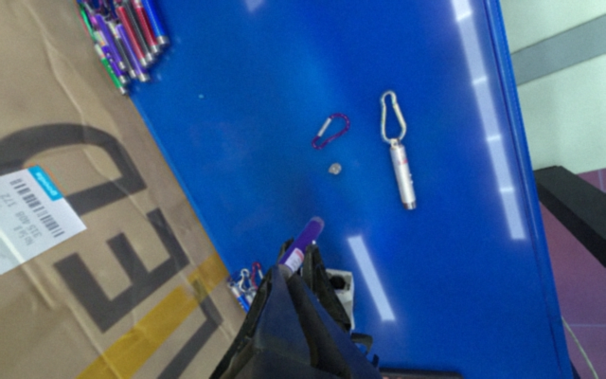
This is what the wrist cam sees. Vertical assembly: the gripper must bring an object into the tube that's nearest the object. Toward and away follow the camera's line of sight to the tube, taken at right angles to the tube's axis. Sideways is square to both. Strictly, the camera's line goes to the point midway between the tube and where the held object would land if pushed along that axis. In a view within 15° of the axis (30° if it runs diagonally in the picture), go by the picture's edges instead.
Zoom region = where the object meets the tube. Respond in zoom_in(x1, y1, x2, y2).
zoom_in(240, 220, 340, 320)
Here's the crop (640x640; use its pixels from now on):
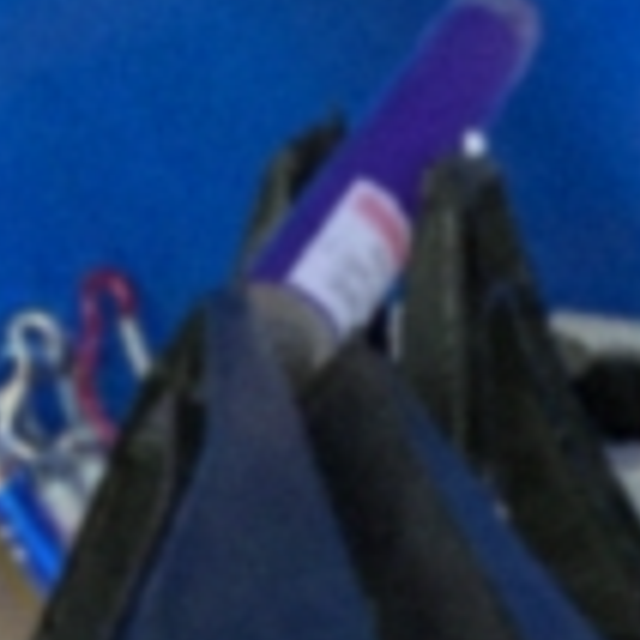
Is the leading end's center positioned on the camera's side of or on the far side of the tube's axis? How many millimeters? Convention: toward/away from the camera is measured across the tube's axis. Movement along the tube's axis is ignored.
far side, 0.2 mm
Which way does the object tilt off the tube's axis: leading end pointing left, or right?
left
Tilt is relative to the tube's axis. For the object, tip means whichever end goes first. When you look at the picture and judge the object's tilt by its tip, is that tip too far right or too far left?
The tip is too far left.
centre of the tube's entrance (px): [280, 333]
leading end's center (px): [268, 349]
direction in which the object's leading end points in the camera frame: [-0.05, -0.44, 0.90]
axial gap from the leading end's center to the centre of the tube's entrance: 2.4 mm
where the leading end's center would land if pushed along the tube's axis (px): [279, 333]
